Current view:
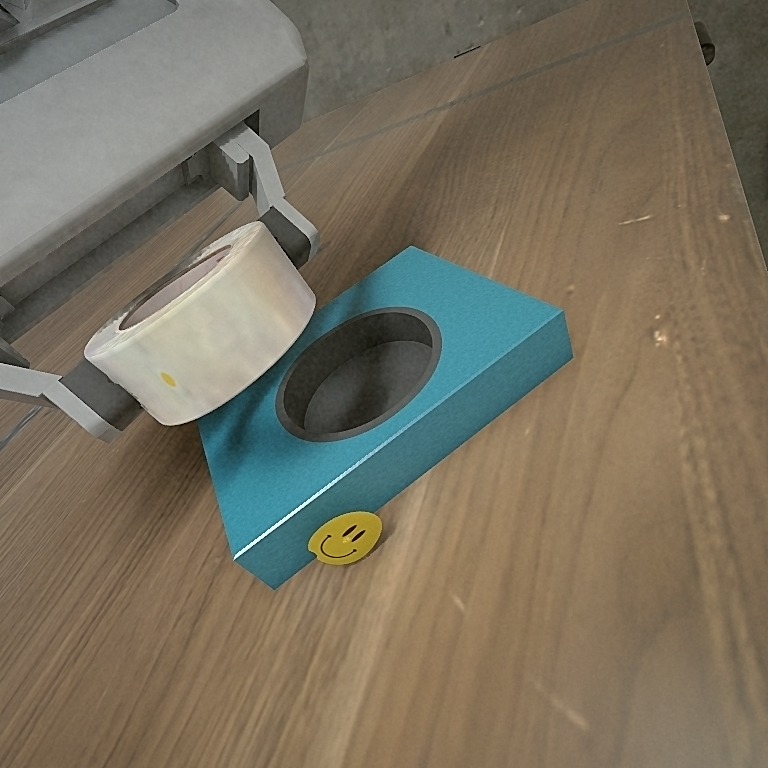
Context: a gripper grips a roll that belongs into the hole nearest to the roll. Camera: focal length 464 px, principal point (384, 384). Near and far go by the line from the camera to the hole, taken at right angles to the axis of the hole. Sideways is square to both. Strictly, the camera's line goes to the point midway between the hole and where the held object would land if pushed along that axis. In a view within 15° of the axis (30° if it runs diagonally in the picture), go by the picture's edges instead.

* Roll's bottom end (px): (237, 351)
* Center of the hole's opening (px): (356, 366)
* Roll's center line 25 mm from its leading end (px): (185, 292)
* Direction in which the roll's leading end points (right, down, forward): [0.49, 0.70, 0.52]
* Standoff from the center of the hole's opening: 0.0388 m
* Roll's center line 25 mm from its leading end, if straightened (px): (188, 293)
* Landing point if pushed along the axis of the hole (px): (296, 422)
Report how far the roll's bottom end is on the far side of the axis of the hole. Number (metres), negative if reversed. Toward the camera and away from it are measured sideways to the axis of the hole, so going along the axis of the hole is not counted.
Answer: -0.0074
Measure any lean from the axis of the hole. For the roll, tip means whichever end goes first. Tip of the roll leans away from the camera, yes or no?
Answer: No
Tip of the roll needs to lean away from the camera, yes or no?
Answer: Yes
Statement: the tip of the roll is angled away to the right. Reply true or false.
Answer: true
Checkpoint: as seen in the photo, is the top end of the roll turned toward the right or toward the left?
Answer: left
